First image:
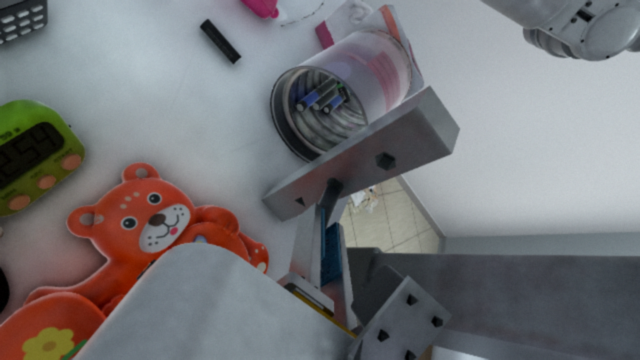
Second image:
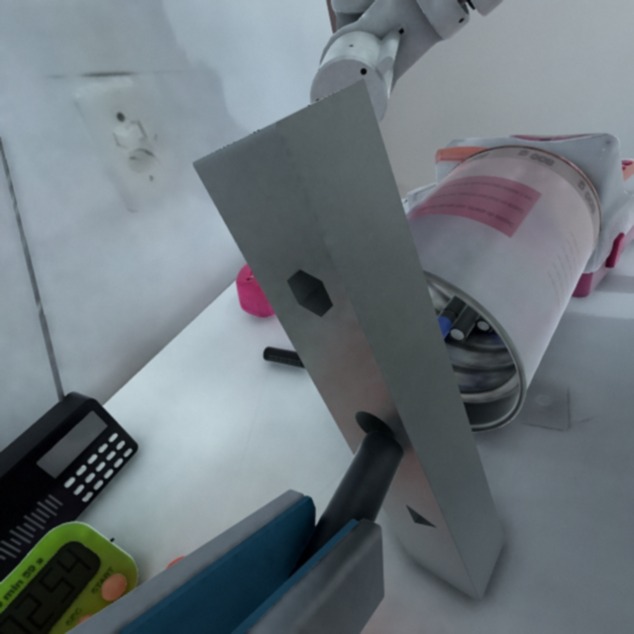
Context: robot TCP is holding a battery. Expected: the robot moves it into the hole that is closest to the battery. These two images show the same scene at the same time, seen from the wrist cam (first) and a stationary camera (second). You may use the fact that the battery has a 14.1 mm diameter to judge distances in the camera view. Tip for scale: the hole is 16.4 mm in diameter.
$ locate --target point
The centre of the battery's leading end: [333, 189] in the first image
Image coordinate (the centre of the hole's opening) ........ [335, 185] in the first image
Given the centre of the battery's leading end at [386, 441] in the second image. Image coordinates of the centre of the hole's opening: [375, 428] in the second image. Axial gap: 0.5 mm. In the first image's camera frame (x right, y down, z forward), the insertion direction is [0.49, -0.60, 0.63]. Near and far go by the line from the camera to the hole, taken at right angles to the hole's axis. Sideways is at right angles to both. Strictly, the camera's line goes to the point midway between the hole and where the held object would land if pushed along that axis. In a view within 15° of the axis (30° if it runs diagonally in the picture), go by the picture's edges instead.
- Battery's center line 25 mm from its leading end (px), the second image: [353, 507]
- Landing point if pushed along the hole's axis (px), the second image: [387, 440]
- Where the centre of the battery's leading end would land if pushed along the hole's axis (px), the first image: [333, 189]

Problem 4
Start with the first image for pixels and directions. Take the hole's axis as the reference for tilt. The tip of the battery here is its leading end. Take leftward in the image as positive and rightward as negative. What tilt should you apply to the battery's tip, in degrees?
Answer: -9.4°
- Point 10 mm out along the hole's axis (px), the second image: [359, 451]
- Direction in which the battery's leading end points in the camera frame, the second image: [0.51, -0.57, 0.65]
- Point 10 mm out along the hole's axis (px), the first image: [329, 192]
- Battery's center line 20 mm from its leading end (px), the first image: [325, 207]

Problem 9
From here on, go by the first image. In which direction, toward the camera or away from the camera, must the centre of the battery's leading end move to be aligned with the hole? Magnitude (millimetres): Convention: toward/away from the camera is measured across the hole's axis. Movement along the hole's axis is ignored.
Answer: Toward, 5.6 mm
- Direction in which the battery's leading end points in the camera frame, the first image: [0.35, -0.69, 0.63]

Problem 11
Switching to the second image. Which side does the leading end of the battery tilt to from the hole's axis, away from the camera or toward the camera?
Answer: Away
